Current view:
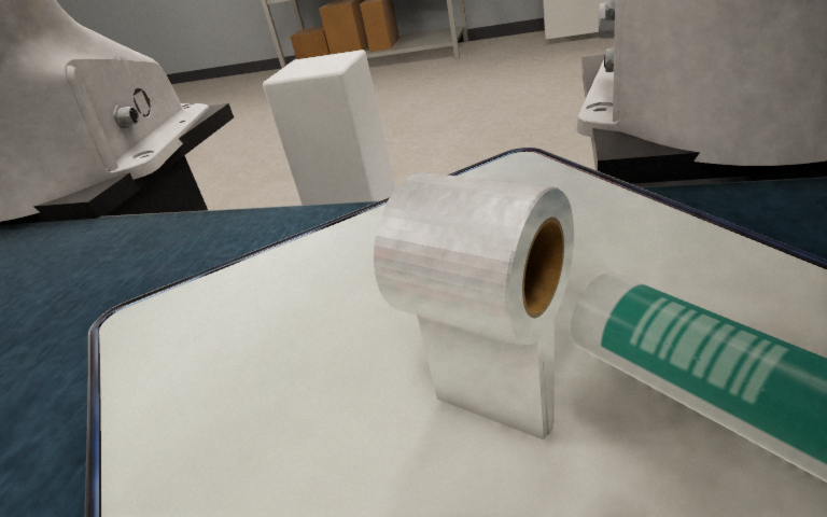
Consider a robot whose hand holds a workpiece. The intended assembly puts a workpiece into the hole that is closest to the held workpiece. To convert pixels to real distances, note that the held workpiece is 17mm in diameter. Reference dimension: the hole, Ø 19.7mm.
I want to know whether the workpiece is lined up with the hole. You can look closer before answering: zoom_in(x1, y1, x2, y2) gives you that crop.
zoom_in(397, 87, 827, 517)
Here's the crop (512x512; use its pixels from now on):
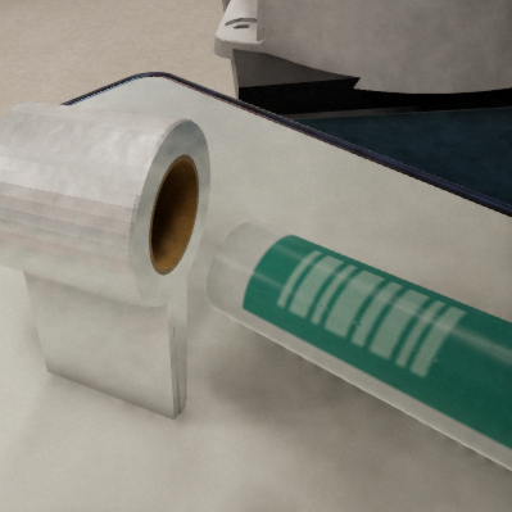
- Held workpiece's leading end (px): (236, 264)
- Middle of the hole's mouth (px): (175, 215)
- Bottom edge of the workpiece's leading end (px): (217, 309)
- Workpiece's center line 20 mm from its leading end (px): (347, 317)
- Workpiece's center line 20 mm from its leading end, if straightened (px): (363, 294)
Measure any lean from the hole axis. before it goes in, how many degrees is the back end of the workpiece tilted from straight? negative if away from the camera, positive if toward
+14°
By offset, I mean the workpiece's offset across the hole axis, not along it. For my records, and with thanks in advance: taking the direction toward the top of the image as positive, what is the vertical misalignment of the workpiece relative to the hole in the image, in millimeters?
-6 mm
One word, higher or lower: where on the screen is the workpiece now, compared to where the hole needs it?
lower
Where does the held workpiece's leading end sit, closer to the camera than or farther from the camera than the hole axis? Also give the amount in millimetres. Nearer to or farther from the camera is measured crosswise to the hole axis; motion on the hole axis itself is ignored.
4 mm farther
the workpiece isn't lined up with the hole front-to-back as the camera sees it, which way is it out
back, away from the camera
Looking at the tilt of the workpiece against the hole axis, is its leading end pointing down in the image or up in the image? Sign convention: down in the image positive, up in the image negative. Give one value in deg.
-11
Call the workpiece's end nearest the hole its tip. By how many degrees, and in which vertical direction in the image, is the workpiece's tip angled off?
11° up
